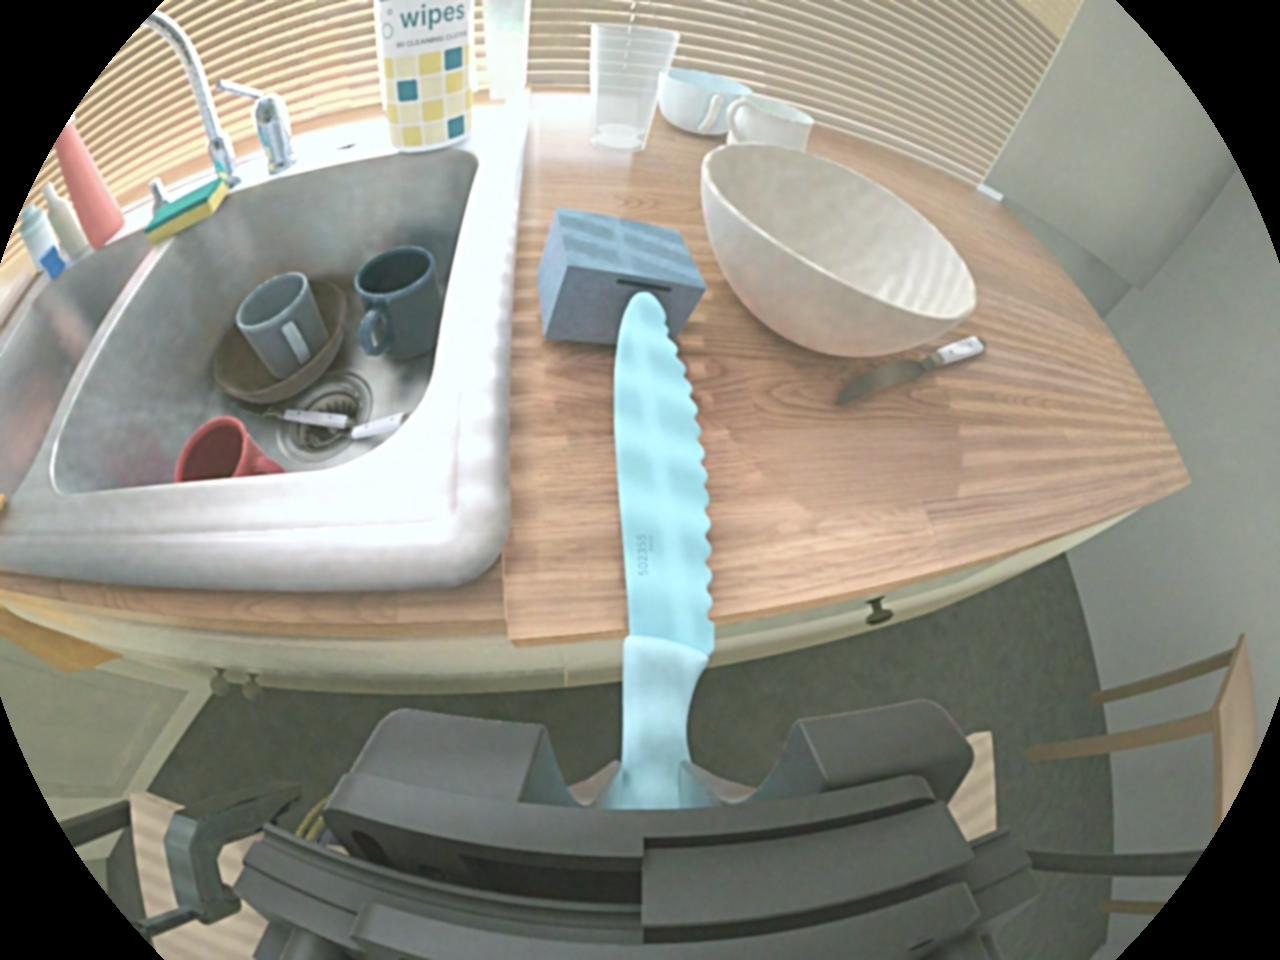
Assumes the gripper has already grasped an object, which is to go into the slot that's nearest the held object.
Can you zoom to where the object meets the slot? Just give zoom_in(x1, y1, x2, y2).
zoom_in(550, 200, 840, 490)
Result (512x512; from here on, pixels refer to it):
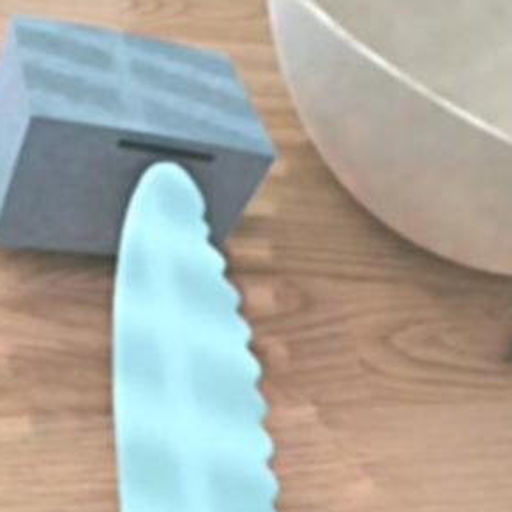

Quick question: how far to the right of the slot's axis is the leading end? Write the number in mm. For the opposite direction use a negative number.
-0.6

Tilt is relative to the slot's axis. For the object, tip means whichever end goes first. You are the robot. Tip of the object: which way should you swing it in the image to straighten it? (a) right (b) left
b

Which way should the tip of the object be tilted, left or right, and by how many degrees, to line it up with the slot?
Left, 12 degrees

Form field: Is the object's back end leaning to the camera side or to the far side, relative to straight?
The back end leans 2° to the far side.

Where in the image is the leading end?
(170, 164)

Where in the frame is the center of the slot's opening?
(167, 151)

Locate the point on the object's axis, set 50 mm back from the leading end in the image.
(175, 312)

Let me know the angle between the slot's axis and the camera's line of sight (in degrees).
42°

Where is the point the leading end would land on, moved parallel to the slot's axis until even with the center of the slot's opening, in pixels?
(165, 151)

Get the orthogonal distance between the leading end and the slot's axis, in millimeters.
0.6 mm
